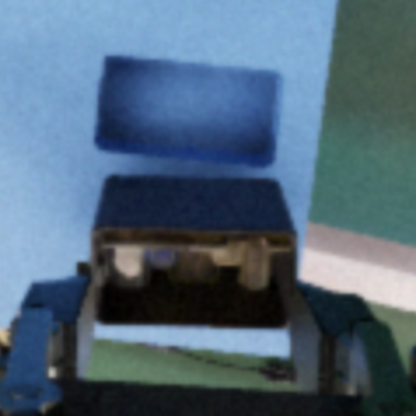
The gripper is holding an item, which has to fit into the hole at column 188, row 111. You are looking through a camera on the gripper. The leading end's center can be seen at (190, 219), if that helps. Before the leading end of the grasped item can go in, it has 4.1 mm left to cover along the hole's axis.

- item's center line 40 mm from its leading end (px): (192, 279)
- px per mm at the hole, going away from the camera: 3.5
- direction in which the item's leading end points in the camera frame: [0.05, -0.23, 0.97]
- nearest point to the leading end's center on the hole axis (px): (188, 114)
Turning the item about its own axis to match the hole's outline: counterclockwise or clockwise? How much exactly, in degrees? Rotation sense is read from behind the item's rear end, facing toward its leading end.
clockwise, 5 degrees
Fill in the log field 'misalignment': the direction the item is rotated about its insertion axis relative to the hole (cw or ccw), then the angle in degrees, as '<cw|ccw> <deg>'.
ccw 5
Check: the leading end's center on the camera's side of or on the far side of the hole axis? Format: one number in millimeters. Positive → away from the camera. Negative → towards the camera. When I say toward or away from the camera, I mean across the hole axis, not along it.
30.1
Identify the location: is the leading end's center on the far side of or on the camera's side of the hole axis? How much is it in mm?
far side, 30.1 mm
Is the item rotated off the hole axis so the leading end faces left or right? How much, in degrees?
right, 1 degree
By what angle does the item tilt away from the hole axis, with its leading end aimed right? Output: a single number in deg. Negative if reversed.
1
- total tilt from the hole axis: 2 degrees
